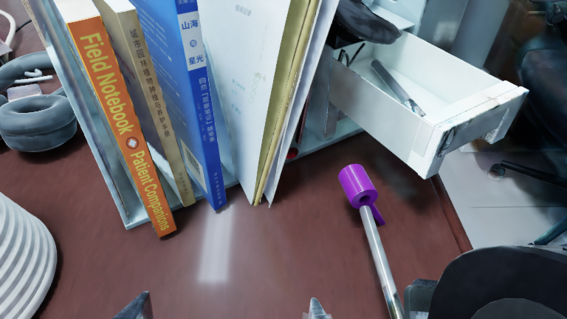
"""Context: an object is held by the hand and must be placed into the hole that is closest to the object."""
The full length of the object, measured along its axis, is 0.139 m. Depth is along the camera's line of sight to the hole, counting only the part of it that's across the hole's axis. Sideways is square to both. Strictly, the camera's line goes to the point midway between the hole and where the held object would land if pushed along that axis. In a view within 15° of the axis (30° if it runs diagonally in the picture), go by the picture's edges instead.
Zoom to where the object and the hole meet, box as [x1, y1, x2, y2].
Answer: [310, 160, 410, 260]
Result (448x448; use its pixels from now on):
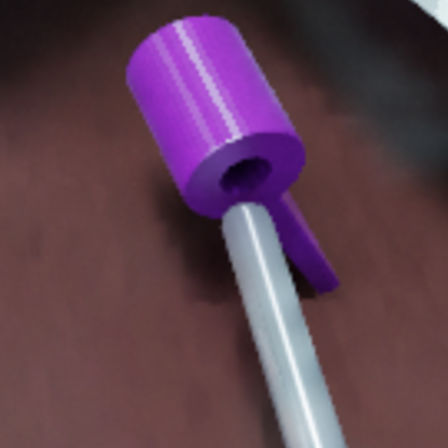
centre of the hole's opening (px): [245, 175]
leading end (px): [243, 213]
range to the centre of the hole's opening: 35.3 cm
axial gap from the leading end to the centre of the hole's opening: 4.4 mm
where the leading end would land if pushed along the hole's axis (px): [234, 197]

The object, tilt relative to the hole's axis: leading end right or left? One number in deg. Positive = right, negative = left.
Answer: 7

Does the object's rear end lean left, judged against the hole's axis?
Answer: yes

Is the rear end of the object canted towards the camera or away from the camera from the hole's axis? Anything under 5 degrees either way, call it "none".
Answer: towards

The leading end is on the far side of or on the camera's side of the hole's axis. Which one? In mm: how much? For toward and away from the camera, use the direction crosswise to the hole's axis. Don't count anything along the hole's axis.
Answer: far side, 5.2 mm

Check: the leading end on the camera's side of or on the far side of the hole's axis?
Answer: far side
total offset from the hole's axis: 6.5 mm
